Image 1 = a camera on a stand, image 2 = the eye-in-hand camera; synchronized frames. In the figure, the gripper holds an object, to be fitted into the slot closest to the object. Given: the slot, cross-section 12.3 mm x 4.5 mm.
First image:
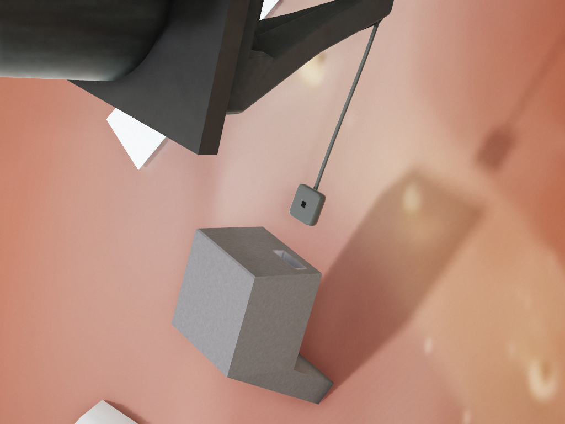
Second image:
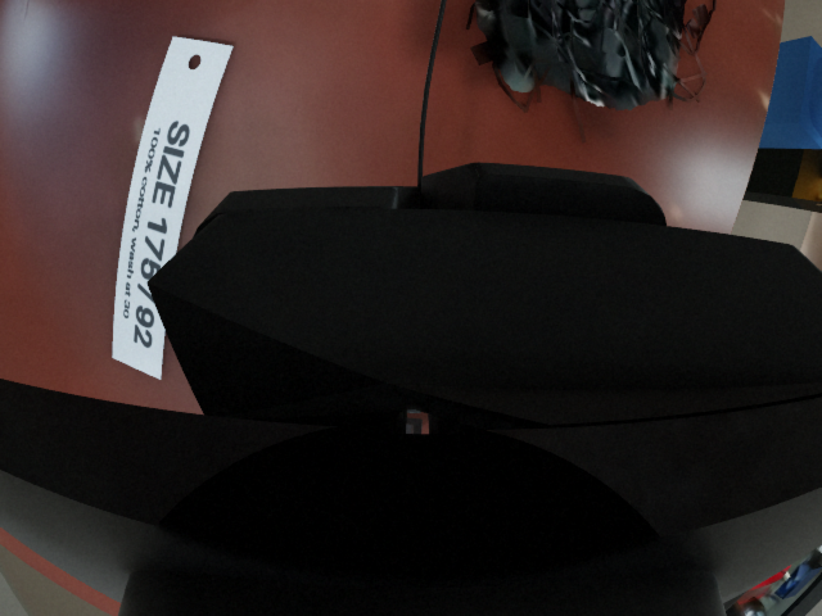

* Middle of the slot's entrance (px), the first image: [289, 259]
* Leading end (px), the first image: [301, 221]
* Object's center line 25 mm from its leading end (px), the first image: [329, 147]
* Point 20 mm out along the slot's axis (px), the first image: [305, 202]
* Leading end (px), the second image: [407, 410]
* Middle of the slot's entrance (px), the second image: [396, 427]
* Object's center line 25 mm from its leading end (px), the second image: [411, 356]
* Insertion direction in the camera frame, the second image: [-0.09, 0.78, 0.62]
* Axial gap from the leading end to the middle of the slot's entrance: 15.2 mm
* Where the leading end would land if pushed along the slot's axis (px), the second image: [403, 434]
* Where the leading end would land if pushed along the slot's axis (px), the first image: [288, 264]

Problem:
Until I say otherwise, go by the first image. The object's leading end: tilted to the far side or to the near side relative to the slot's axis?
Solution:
Near side

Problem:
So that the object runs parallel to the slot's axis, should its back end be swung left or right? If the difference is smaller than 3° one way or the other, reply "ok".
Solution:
Left

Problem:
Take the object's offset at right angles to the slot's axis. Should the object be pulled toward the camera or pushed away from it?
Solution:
pushed

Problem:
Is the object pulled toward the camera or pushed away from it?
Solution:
pulled

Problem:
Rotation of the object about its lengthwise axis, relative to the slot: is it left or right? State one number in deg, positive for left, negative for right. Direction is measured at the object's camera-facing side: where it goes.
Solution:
-3

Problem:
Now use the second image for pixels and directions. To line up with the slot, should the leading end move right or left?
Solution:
Left
